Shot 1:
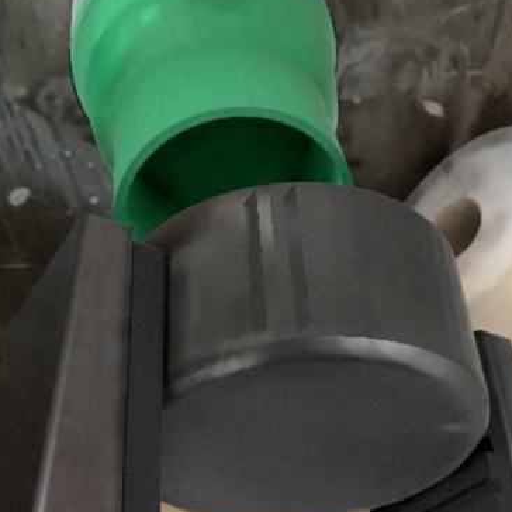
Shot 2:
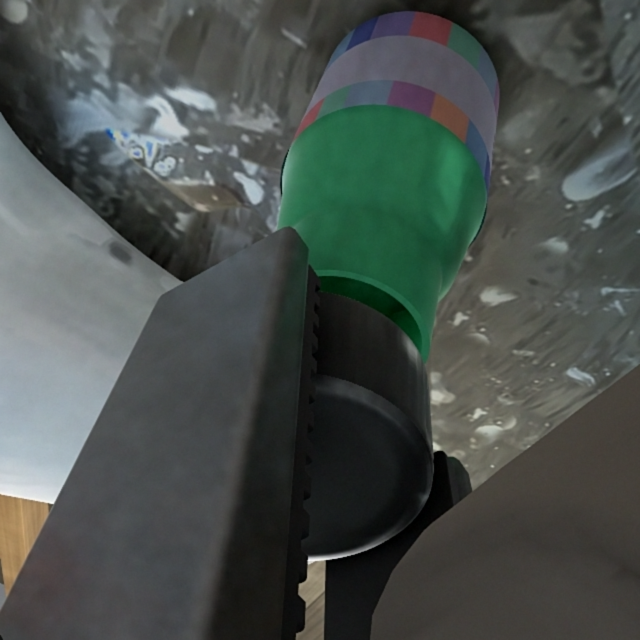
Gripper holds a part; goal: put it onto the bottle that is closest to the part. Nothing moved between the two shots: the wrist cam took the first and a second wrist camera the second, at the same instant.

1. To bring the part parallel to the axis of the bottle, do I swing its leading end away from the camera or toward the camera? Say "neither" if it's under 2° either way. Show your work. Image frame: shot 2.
If it were straight, the part would be seen about 52° from end-on
It's seen about 42° from end-on
Its tail end leans 52 - 42 = 10° toward the camera, so its leading end points away from the camera
So: toward
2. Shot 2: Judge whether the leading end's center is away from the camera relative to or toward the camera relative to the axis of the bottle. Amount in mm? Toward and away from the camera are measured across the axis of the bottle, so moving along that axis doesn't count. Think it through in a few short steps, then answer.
Shot 2: leading end at [304, 389], bottle at [342, 336]
Shot 1: leading end at [287, 297], bottle at [236, 213]
Let g be the gap along the axis, d the offset away from shot 2's camera, and s the offset to the right in shot 2
s ≈ -3.2 mm
In shot 2 it looks 8.8 mm out along the axis: 0.74 g + 0.68 d + 0.01 s = 8.8
In shot 1 it looks 9.7 mm out along the axis: 0.6 g - 0.79 d + 0.12 s = 9.7
Solving: g = 13.9 mm, d = -2.2 mm
So: toward, 2.2 mm
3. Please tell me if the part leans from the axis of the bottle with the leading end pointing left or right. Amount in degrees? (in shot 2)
left, 8°
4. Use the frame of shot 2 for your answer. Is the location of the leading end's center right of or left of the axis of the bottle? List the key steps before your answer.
Leading end at [304, 389], bottle at [342, 336]
Gap along the axis ≈ 14.1 mm
Pushed straight on, it lands at [325, 322]
Its miss has a component of 20.0 px left
Scale that way ≈ 6.3 px/mm
Offset = 20.0 / 6.3 = 3.2 mm
So: left
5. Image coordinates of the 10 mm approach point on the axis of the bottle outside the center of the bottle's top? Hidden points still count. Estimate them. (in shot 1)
[247, 267]
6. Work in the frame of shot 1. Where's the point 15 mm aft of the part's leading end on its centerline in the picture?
[300, 427]
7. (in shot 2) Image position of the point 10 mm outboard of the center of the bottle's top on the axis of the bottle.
[328, 383]
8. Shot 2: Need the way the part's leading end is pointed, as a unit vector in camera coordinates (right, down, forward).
[0.05, -0.59, 0.80]
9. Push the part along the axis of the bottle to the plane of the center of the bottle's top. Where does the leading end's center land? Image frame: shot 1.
[267, 218]
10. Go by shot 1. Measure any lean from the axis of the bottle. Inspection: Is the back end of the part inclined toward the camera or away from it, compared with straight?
The back end is inclined 11° away from the camera.
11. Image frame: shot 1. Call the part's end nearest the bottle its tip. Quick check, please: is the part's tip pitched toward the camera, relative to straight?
Yes
